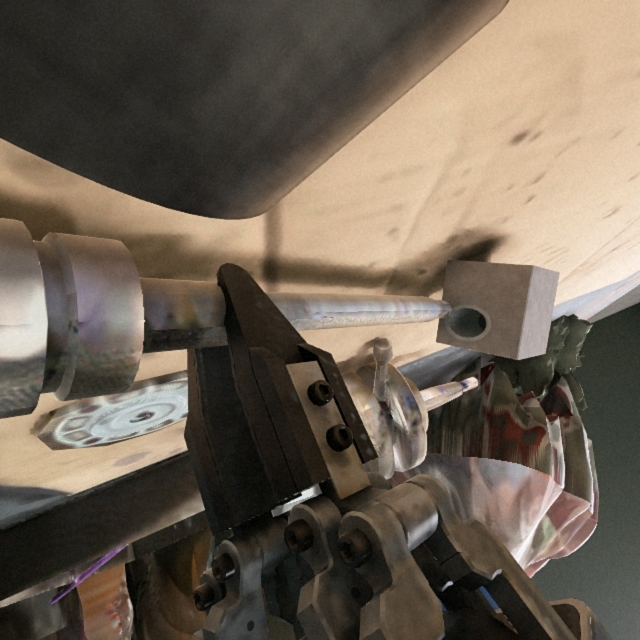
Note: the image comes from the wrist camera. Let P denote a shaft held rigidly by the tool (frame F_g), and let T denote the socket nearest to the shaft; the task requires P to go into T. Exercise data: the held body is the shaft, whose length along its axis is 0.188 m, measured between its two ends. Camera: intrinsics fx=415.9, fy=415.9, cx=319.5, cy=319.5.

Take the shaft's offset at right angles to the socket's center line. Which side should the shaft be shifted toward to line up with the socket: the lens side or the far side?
the lens side
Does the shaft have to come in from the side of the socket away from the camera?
Yes
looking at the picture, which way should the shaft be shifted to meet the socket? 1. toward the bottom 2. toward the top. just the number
1
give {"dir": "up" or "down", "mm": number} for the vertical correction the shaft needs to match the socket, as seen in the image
{"dir": "down", "mm": 7}
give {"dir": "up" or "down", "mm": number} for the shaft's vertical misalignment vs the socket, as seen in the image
{"dir": "up", "mm": 7}
